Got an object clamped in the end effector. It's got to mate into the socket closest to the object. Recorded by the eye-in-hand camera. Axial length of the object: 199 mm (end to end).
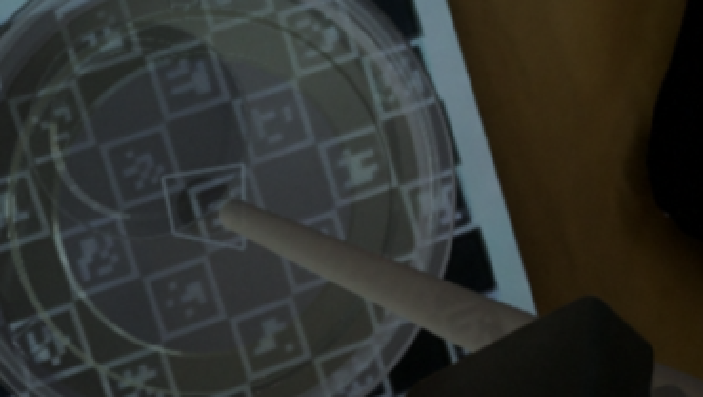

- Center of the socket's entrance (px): x=214, y=205
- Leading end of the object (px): x=234, y=214
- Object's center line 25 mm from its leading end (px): x=267, y=229
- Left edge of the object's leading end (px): x=218, y=215
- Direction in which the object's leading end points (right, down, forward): [-0.23, 0.01, 0.97]
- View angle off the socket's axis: 12.7°
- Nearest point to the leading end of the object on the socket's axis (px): x=216, y=208
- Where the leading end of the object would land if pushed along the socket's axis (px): x=232, y=212
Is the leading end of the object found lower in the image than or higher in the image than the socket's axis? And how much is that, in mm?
Lower, 1.3 mm
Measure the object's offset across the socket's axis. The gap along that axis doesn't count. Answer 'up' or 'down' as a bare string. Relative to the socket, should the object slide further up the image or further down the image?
up
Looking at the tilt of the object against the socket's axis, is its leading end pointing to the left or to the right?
Left
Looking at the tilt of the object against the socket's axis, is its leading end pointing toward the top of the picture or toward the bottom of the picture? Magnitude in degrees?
Down, 4.4°
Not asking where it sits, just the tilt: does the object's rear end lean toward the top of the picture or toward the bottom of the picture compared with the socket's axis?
Up
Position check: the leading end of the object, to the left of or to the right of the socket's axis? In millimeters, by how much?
Right, 3.5 mm
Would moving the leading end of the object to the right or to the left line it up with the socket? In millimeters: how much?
Left, 3.5 mm
